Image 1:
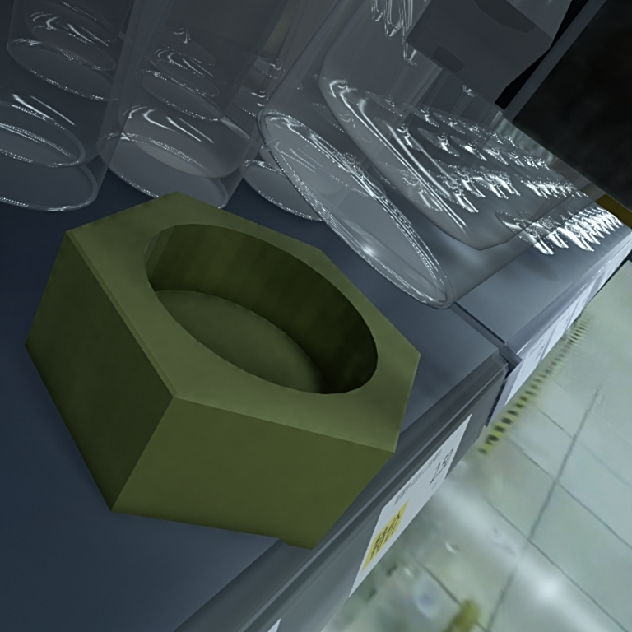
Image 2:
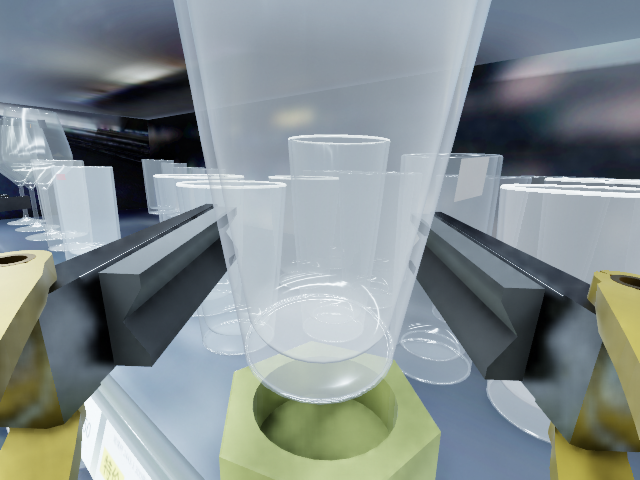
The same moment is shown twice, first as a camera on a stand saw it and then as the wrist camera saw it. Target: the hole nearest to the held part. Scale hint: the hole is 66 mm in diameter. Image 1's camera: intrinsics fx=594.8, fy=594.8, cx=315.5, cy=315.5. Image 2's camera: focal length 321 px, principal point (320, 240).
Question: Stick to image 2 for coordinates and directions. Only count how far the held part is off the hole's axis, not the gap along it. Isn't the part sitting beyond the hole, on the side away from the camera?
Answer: No

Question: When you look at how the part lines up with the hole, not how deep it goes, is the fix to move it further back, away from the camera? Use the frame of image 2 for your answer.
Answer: Yes

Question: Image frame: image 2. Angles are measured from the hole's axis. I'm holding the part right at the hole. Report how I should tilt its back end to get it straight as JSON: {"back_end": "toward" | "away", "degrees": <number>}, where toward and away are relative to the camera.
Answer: {"back_end": "away", "degrees": 14}

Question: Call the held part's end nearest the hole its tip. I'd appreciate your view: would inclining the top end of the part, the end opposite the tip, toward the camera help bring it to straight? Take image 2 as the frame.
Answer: No

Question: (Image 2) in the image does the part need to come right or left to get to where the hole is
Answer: right
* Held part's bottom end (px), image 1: (354, 211)
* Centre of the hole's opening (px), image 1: (269, 300)
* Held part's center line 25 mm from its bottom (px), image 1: (435, 131)
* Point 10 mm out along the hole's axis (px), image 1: (286, 269)
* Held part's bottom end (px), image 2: (319, 340)
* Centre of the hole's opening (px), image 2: (325, 397)
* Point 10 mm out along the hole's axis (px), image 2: (325, 378)
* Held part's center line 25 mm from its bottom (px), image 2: (320, 292)
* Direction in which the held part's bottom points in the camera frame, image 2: [-0.03, 0.89, 0.45]
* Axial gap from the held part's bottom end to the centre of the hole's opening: 32 mm
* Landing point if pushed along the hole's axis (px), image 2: (317, 406)
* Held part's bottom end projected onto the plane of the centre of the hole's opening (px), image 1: (289, 315)
